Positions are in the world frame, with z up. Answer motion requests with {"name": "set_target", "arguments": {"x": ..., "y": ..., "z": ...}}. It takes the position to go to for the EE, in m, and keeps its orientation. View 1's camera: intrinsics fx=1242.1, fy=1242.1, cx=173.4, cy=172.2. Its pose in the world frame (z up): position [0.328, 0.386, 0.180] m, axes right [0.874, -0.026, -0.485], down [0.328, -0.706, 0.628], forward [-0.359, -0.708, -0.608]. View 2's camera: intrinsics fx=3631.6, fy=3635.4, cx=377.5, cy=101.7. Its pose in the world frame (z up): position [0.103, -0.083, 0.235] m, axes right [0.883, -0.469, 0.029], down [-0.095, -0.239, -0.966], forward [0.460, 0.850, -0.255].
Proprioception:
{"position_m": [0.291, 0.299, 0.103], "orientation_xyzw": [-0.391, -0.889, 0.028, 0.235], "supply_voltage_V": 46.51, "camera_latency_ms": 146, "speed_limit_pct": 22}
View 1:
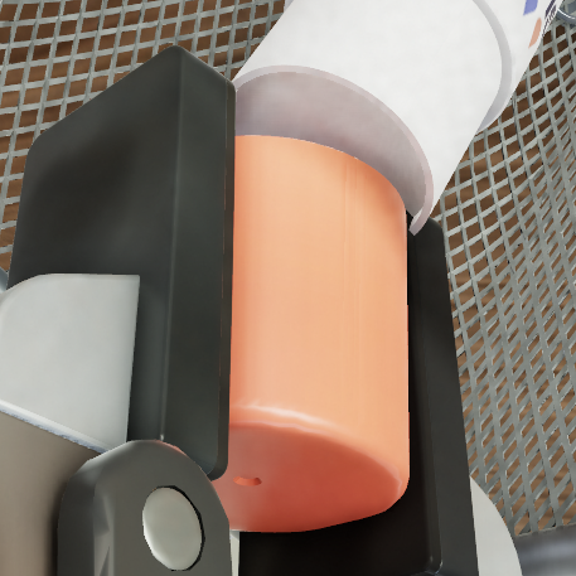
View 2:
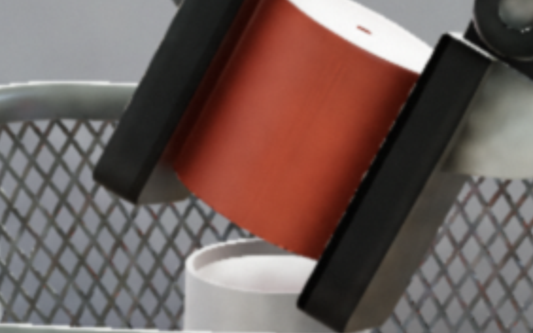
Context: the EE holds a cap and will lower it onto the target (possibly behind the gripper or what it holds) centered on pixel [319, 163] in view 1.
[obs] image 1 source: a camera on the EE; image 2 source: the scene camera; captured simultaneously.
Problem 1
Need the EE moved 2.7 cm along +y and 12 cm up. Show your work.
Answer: Now at [0.291, 0.299, 0.103]
Move by [0.000, 0.027, 0.120]
x: 0.291 + 0.000 = 0.291
y: 0.299 + 0.027 = 0.326
z: 0.103 + 0.120 = 0.223
Answer: {"name": "set_target", "arguments": {"x": 0.291, "y": 0.326, "z": 0.223}}
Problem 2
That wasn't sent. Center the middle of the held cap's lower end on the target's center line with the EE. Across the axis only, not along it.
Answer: {"name": "set_target", "arguments": {"x": 0.293, "y": 0.300, "z": 0.103}}
